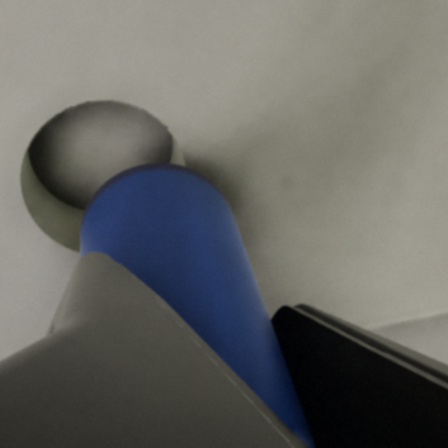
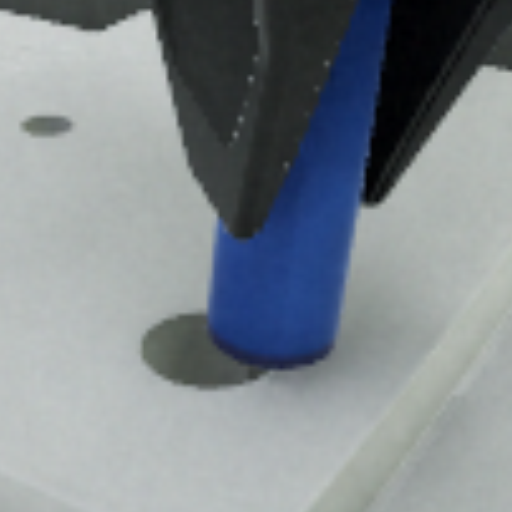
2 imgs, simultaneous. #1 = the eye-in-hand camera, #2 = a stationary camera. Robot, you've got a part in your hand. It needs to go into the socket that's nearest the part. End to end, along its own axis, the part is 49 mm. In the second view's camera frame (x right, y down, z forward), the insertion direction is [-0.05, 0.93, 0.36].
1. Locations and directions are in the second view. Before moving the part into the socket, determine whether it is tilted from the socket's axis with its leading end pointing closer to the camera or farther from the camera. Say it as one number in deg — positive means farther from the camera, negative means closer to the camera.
3
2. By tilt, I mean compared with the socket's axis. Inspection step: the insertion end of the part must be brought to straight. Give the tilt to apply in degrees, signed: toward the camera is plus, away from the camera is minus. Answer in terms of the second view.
3°
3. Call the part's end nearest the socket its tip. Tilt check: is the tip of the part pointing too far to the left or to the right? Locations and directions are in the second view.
left
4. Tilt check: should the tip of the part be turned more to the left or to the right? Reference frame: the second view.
right
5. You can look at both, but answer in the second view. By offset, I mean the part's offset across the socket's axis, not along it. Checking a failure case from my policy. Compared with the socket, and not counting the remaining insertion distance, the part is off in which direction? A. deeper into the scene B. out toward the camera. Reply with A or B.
A
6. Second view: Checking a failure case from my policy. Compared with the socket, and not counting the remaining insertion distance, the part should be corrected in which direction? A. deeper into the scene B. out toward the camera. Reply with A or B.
B
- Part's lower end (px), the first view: [158, 232]
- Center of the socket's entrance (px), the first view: [105, 179]
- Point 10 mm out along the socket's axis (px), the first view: [108, 212]
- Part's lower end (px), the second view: [271, 331]
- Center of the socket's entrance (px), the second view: [209, 347]
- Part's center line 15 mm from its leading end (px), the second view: [284, 227]
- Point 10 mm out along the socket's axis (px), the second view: [211, 276]
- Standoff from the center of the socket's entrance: 2 mm
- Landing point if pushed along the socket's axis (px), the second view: [270, 345]
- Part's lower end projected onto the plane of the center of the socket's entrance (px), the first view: [156, 225]
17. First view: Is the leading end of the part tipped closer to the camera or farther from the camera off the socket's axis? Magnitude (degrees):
5° closer
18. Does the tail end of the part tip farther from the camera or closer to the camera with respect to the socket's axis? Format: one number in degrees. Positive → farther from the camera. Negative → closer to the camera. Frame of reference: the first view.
5
